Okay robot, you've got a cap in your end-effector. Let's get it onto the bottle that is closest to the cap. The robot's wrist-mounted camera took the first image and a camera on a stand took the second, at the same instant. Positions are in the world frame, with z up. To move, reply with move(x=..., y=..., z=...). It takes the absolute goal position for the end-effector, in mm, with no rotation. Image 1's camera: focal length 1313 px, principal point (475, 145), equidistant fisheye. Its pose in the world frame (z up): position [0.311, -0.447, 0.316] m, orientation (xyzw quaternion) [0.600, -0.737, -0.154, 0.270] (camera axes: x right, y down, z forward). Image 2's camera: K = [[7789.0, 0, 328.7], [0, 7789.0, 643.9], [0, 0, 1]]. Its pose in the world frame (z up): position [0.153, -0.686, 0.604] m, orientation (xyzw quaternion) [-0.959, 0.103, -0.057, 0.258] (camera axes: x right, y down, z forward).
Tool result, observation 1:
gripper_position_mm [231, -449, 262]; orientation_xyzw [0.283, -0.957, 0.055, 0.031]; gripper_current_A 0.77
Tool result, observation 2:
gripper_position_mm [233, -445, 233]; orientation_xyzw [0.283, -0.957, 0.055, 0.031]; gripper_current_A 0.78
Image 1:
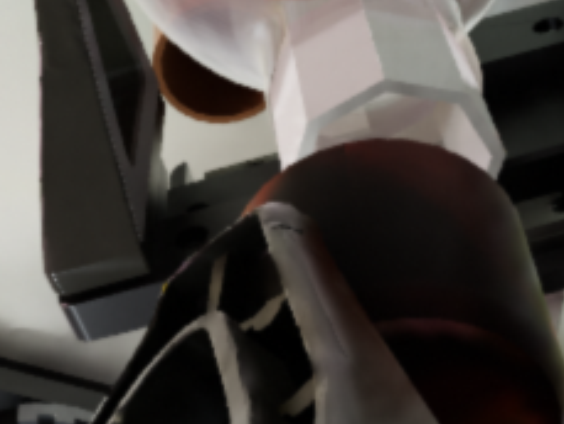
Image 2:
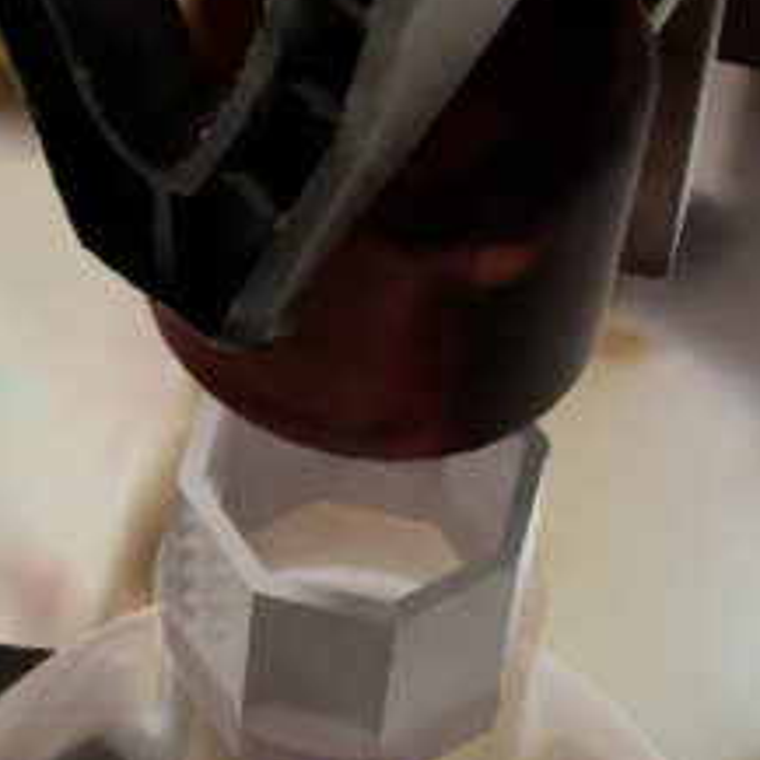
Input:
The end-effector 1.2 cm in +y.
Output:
move(x=233, y=-433, z=233)
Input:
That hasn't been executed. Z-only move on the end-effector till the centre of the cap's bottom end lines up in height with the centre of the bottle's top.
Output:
move(x=233, y=-445, z=218)
